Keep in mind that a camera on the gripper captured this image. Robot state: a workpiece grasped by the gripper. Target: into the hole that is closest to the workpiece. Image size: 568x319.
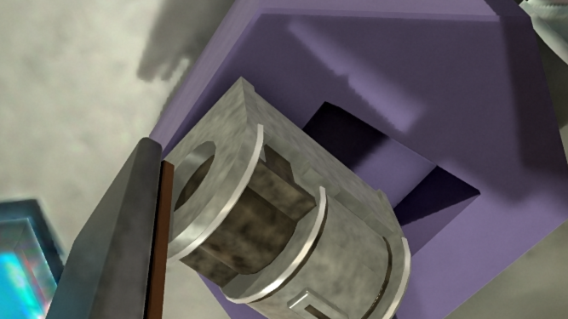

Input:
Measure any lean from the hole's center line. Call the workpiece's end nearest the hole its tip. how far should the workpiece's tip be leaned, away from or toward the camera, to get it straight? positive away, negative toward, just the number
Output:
-2°

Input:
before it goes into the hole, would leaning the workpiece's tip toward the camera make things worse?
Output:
no

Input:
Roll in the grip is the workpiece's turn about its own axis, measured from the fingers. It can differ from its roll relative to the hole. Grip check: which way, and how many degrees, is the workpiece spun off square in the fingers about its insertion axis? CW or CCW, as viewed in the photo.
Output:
CW 8°

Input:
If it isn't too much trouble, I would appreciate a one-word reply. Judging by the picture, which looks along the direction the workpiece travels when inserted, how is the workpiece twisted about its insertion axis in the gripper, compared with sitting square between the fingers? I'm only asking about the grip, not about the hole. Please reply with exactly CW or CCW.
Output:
CW

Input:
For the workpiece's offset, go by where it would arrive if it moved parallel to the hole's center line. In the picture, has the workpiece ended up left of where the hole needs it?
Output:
Yes

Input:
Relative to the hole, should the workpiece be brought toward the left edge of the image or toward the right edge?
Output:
It should be brought toward the right edge.

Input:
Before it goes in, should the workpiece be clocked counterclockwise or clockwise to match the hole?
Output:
counterclockwise

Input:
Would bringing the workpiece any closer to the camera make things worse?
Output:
Yes

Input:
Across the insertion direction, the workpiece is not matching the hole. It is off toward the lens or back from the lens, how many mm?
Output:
Toward the lens, 10 mm.

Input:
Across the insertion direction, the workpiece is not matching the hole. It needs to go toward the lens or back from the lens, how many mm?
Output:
Back from the lens, 10 mm.

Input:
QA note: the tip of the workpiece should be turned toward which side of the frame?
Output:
Right
